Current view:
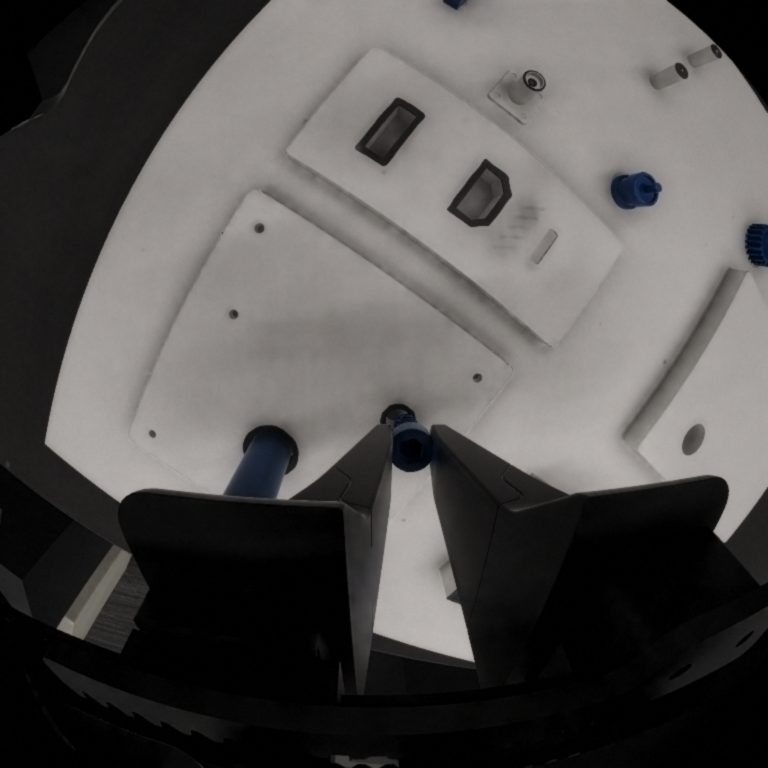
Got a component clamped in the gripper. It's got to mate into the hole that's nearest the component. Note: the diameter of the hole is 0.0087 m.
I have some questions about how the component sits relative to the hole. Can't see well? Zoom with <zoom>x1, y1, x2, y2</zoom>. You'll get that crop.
<zoom>360, 380, 470, 490</zoom>
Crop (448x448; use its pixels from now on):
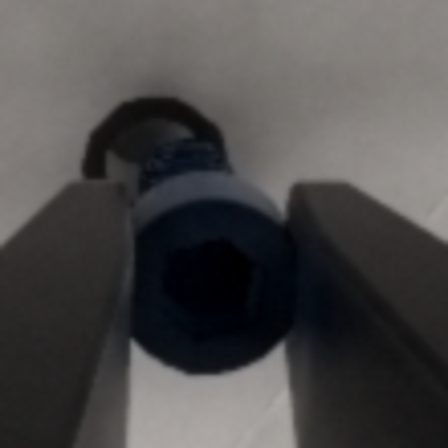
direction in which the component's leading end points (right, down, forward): [0.00, -0.15, 0.99]
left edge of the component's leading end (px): [138, 194]
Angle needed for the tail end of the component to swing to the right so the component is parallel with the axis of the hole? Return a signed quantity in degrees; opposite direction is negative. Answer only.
0.5
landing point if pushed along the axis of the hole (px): [180, 160]
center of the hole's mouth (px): [155, 165]
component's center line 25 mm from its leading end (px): [205, 274]
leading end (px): [185, 183]
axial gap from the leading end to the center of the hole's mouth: 5 mm
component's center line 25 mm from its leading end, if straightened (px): [221, 329]
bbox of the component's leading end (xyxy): [138, 137, 233, 229]
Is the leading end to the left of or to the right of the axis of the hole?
right
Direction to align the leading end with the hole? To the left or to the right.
left
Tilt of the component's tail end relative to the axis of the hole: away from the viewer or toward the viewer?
toward
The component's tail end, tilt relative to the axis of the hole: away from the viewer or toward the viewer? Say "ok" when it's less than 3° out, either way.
toward
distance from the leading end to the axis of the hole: 2 mm
